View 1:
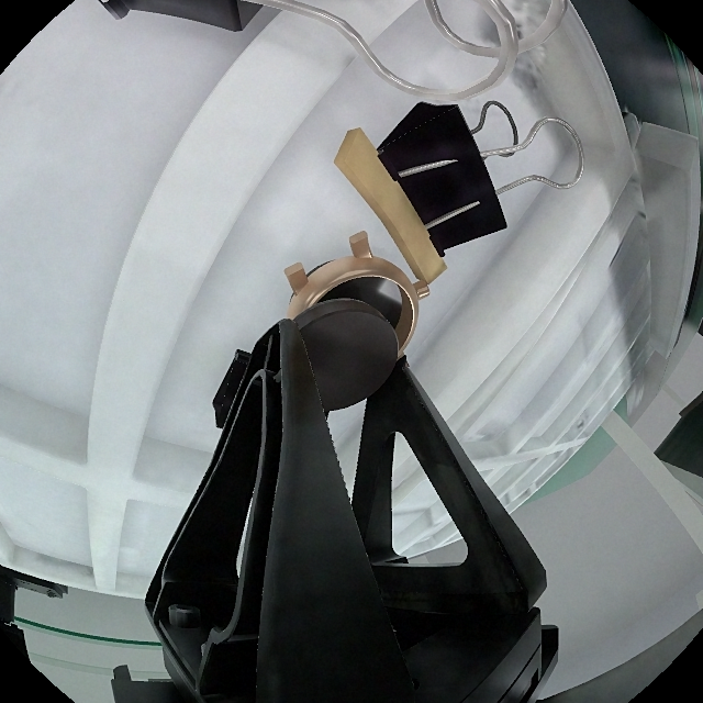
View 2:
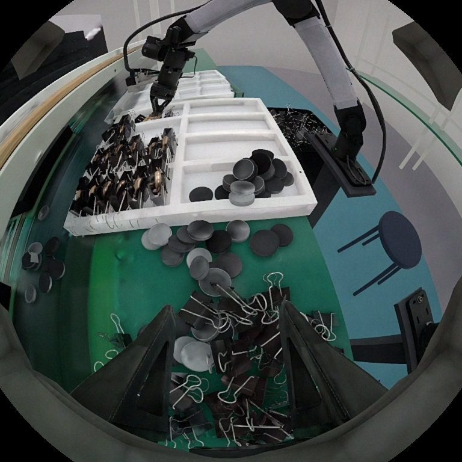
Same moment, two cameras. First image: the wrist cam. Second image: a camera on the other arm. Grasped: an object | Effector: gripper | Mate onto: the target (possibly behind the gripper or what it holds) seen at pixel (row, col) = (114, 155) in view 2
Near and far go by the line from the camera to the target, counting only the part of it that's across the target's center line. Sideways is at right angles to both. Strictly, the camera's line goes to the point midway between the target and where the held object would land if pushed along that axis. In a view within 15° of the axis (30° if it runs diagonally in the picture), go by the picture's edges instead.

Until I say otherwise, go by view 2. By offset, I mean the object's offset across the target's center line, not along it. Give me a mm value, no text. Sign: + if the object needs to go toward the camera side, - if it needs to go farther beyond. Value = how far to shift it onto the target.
-7.0
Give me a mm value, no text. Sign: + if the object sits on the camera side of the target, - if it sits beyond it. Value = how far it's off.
7.0
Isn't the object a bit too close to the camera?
Yes
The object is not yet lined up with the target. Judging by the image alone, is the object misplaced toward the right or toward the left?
Toward the right
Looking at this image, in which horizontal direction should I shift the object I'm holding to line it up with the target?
To the left.
